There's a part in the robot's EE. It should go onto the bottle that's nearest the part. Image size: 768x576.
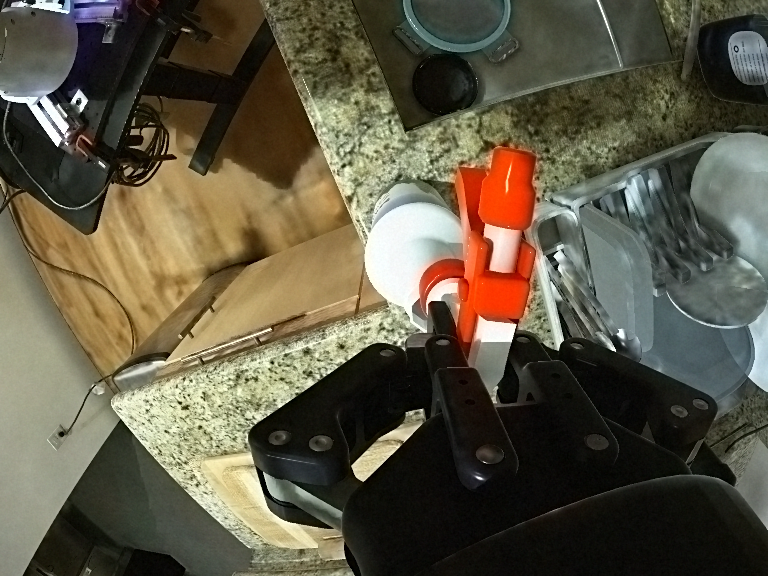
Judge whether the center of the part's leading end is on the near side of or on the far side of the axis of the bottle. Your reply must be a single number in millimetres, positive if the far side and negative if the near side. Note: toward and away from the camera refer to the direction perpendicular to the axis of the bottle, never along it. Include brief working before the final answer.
Leading end at (449, 287), bottle at (432, 311)
Gap along the axis ≈ 5.1 mm
Pushed straight on, it lands at (448, 283)
Its miss has a component of 22.3 px to the near side
Scale that way ≈ 1.63 px/mm
Offset = 22.3 / 1.63 = 13.7 mm
Answer: -13.7

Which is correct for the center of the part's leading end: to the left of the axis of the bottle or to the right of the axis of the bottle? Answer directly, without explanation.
right
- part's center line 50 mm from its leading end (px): (465, 338)
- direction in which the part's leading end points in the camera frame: [0.01, -0.42, 0.91]
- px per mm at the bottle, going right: 1.8
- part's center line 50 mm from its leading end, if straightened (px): (466, 336)
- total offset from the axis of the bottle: 18.5 mm
